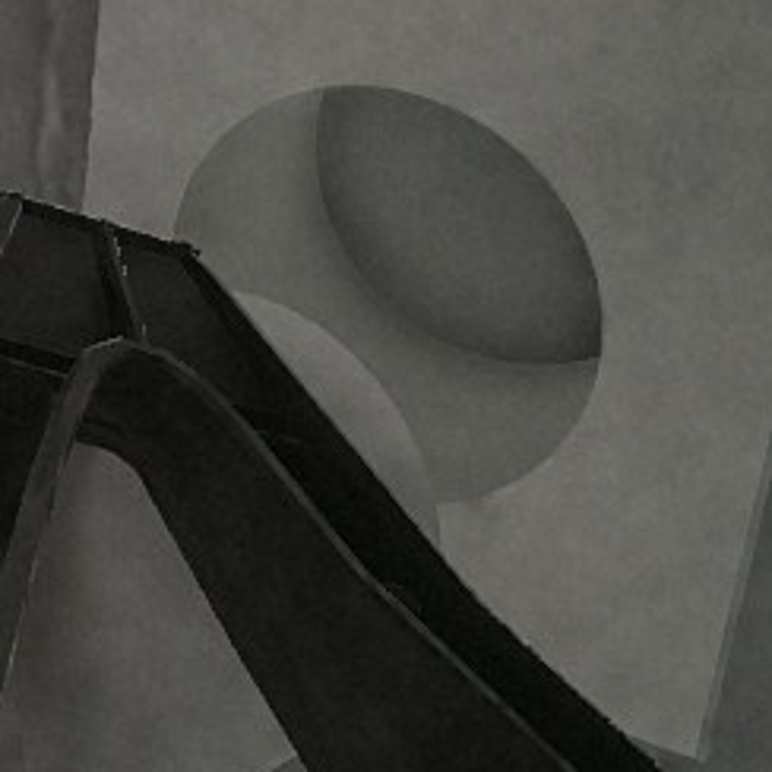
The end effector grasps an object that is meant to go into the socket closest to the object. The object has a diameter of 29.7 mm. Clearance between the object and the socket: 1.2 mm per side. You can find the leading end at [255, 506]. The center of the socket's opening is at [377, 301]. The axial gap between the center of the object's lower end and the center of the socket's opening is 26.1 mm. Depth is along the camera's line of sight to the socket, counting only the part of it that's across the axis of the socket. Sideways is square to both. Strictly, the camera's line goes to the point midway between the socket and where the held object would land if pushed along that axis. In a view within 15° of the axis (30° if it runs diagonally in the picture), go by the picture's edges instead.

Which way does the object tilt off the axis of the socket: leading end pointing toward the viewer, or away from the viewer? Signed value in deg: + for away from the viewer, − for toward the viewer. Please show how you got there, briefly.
If it were straight, the object would be seen about 38° from end-on
It's seen about 40° from end-on
Its back end leans 40 - 38 = 2° away from the viewer, so its leading end points toward the viewer
Answer: -2
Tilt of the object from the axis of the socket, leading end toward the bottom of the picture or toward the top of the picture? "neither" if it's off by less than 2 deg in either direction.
down
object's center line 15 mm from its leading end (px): [110, 576]
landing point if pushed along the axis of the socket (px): [416, 344]
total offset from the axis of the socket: 4.1 mm
